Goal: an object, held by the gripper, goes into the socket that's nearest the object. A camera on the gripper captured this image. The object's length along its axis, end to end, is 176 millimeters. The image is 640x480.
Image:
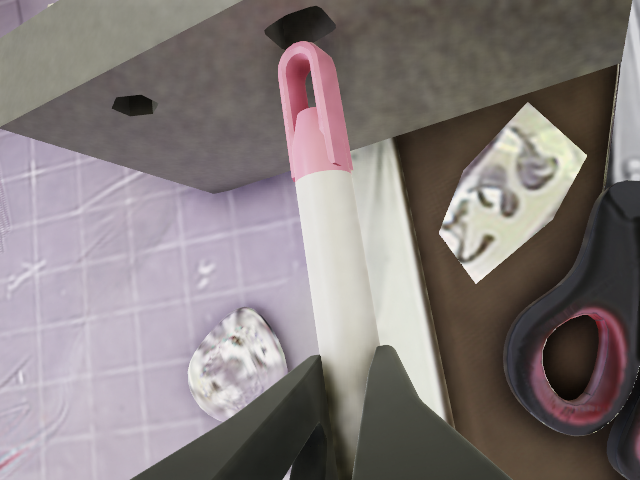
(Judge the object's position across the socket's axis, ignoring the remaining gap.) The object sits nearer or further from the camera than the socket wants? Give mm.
Further, 2.9 mm.

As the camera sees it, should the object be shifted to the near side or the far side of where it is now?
the near side

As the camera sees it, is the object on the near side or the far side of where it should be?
the far side
